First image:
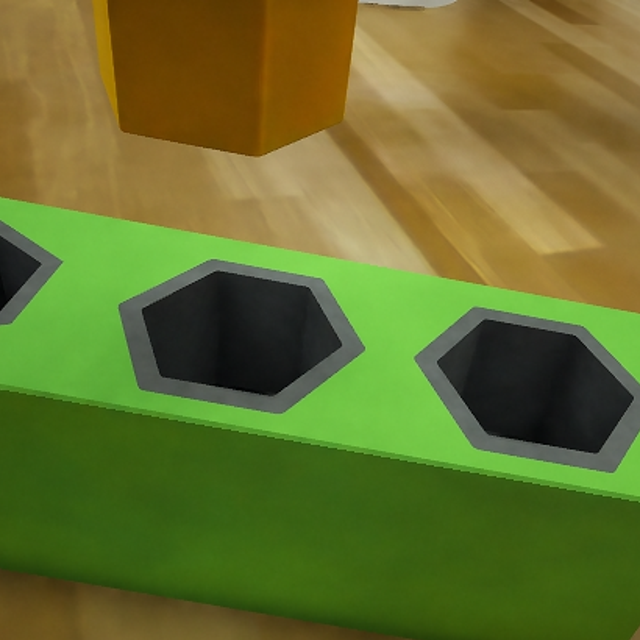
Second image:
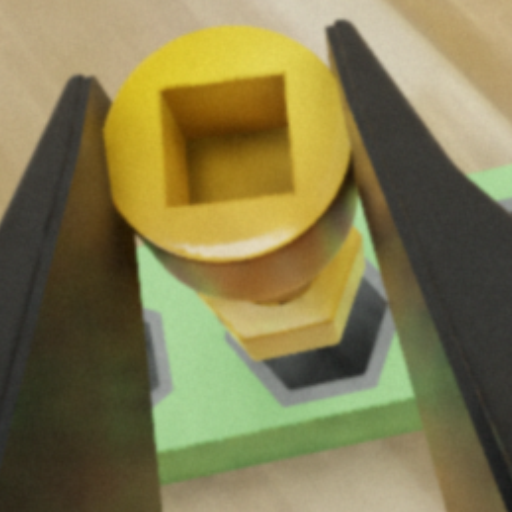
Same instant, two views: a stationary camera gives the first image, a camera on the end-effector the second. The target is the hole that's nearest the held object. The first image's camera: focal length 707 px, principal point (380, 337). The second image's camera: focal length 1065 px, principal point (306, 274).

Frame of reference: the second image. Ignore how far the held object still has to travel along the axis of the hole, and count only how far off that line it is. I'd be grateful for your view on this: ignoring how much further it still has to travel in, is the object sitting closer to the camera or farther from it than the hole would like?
closer
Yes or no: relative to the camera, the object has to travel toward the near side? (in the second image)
No
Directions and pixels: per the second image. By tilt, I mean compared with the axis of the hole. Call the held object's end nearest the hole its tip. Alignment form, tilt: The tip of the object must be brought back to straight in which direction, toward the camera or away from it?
The tip must be brought back 2° toward the camera.
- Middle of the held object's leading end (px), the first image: (222, 100)
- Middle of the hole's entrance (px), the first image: (242, 327)
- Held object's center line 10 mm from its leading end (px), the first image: (223, 11)
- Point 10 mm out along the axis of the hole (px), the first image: (244, 272)
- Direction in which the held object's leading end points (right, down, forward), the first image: [-0.15, 0.74, 0.65]
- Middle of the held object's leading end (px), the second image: (283, 283)
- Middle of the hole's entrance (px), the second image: (314, 319)
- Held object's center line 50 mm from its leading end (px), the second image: (244, 187)
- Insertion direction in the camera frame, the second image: [0.09, 0.29, 0.95]
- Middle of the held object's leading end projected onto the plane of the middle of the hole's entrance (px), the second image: (302, 332)
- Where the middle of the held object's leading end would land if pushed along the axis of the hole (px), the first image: (219, 333)
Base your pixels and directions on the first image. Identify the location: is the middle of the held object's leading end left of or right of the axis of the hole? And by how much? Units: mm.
Left, 3.3 mm
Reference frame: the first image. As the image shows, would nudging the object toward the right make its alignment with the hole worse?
No
